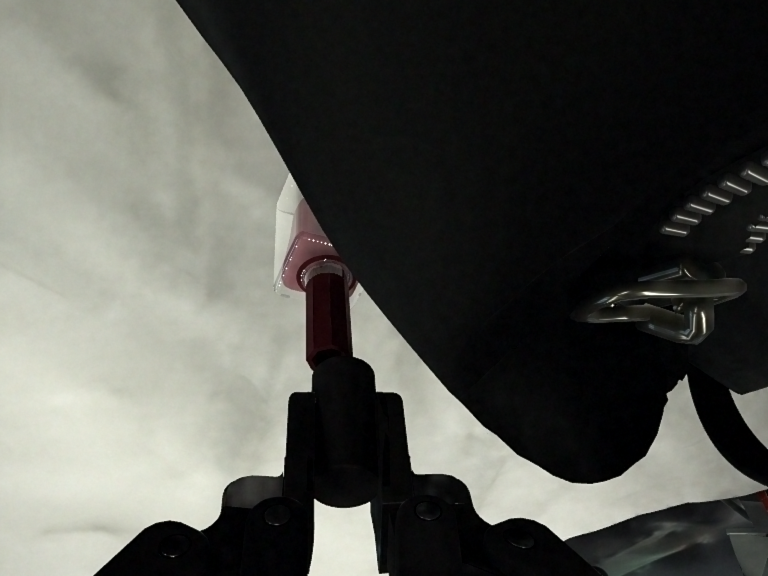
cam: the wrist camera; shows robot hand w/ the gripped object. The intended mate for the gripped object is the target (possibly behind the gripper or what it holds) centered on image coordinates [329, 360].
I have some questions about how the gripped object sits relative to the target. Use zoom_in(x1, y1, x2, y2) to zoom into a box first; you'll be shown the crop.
zoom_in(240, 270, 510, 540)
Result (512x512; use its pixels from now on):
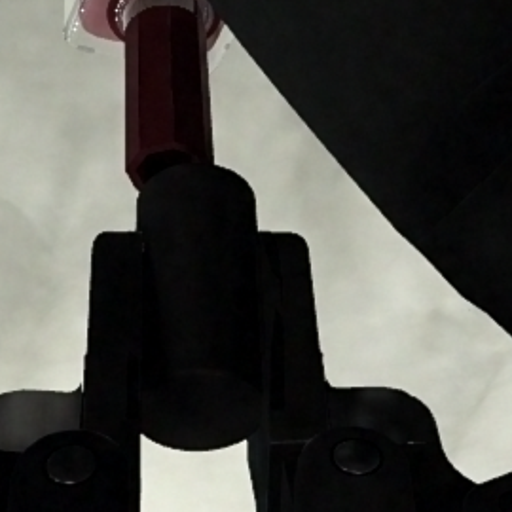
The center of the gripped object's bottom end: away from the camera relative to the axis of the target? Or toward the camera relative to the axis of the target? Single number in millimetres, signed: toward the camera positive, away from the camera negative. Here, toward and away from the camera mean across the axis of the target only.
-2.1
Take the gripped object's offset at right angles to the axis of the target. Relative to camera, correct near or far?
Near
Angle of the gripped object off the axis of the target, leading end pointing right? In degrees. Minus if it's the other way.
1
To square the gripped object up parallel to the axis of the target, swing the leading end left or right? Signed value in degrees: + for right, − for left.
-1
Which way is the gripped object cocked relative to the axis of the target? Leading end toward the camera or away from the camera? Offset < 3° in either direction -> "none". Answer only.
Away
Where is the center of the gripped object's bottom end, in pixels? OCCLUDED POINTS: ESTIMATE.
[196, 203]
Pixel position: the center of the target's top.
[170, 171]
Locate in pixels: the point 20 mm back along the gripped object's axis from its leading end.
[198, 317]
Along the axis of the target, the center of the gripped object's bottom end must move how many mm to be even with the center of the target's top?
4.4 mm
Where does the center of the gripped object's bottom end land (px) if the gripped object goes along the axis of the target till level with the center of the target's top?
[195, 178]
